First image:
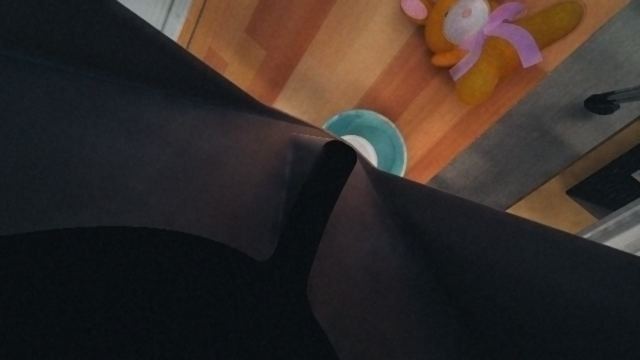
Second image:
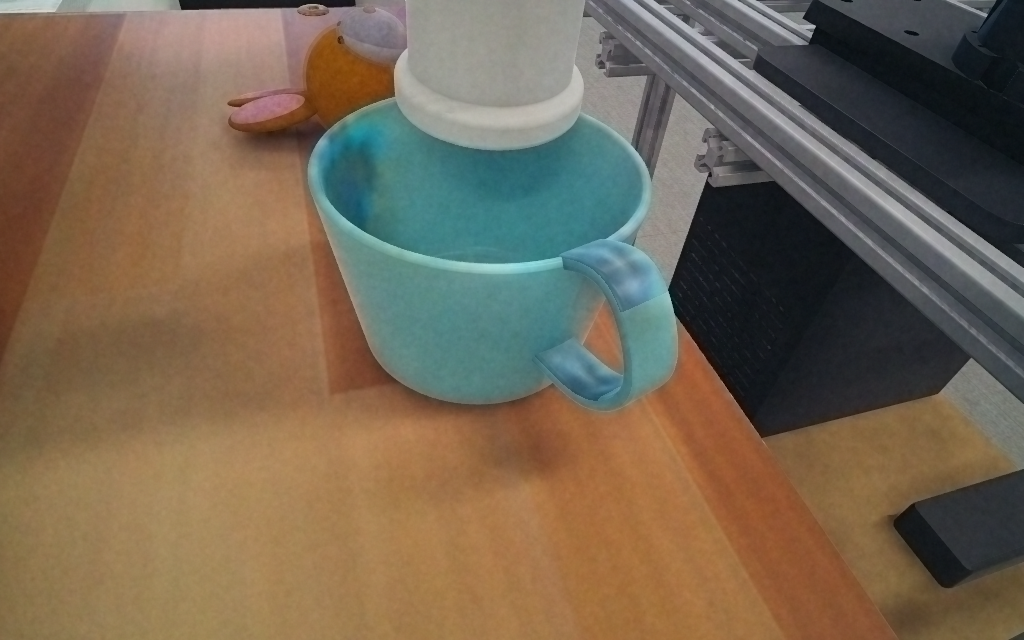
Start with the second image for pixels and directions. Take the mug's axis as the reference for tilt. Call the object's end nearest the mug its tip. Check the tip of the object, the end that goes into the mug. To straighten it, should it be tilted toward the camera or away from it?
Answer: Toward the camera
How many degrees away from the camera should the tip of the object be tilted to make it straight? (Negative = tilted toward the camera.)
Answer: -5°
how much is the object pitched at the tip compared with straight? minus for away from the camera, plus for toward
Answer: -5°
